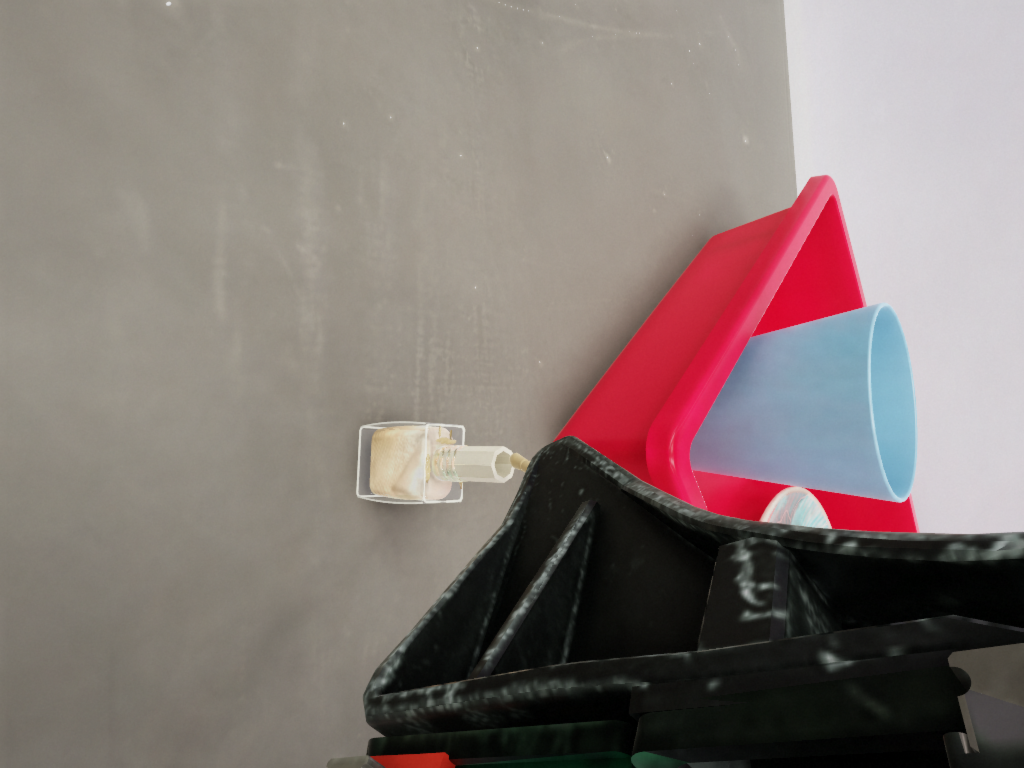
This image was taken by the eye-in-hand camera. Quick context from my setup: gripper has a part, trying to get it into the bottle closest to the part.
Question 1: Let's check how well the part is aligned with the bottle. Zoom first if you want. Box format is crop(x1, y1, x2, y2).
crop(460, 410, 560, 510)
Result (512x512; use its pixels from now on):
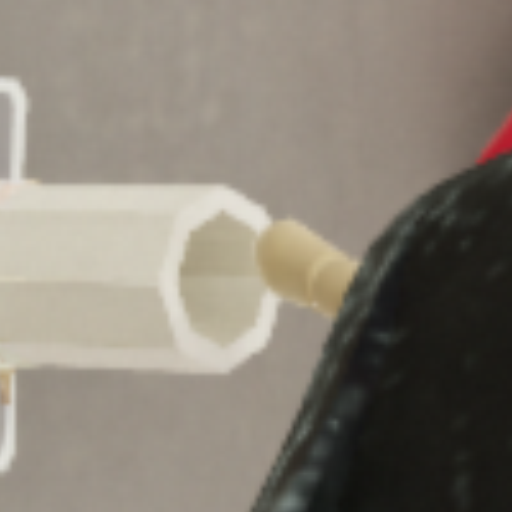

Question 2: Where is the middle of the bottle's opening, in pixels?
(223, 279)

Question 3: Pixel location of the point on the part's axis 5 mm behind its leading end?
(299, 266)

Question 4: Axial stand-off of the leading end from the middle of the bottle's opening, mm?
3 mm

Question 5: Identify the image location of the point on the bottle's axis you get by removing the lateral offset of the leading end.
(263, 280)

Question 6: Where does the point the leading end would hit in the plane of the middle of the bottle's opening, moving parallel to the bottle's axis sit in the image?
(225, 247)

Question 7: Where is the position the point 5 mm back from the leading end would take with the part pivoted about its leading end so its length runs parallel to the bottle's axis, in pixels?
(328, 248)

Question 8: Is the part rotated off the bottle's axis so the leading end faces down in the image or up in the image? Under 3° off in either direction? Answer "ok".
up

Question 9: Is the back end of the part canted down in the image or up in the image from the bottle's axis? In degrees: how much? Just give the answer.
down, 13°

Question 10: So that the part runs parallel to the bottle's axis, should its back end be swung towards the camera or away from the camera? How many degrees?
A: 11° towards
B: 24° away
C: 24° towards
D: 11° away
B

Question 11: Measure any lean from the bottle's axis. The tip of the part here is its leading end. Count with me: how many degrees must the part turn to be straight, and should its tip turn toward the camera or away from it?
24 degrees, toward the camera.

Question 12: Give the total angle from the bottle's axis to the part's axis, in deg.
27°
